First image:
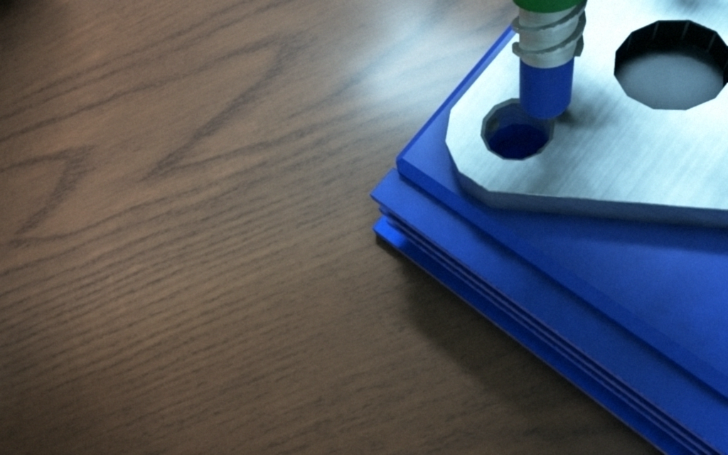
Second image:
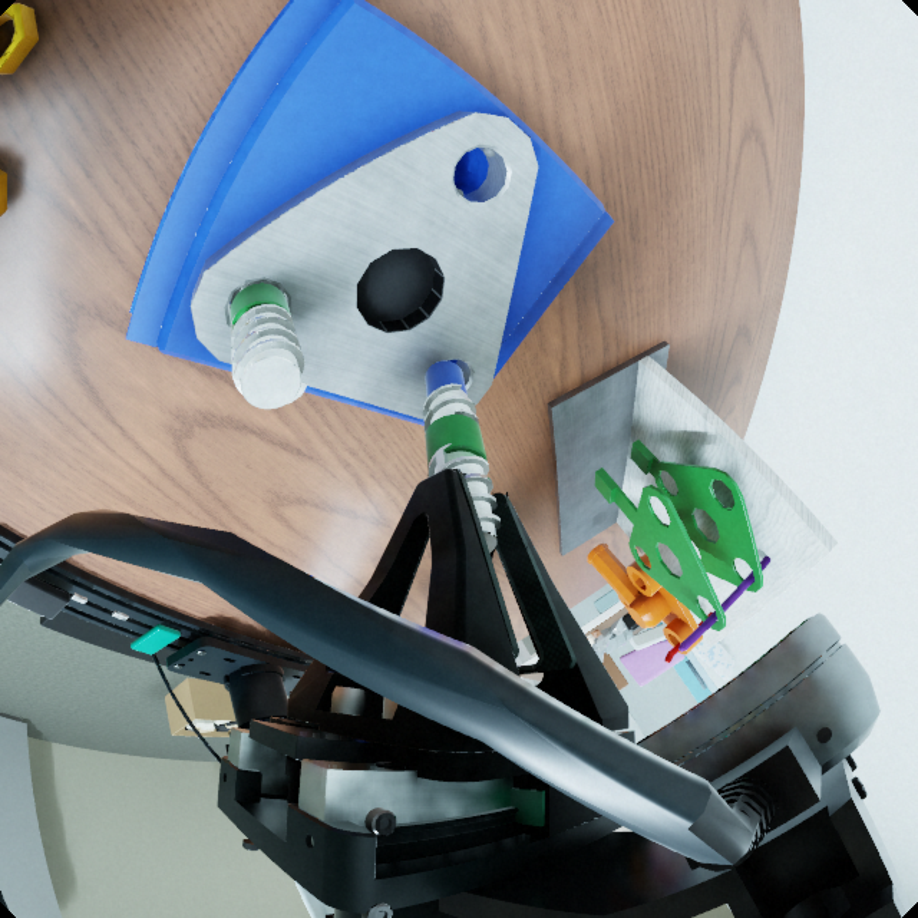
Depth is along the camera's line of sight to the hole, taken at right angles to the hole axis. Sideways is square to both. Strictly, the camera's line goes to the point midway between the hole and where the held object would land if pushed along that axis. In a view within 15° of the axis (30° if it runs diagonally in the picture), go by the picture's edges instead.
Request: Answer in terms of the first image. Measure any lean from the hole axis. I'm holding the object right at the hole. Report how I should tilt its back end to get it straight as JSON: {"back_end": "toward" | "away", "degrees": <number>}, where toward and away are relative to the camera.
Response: {"back_end": "toward", "degrees": 19}
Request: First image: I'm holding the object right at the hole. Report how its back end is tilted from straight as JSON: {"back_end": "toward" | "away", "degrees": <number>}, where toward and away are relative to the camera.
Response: {"back_end": "away", "degrees": 19}
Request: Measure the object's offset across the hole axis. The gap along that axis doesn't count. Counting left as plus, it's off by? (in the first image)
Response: -9 mm
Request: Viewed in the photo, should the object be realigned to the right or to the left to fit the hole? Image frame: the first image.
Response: Left
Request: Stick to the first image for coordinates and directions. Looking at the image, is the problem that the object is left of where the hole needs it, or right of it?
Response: It's right of it.
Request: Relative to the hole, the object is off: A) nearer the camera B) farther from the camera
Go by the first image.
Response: B
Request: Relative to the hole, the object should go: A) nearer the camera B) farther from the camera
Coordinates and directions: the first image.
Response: A
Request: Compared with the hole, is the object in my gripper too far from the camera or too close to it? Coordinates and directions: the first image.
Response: It's too far from the camera.
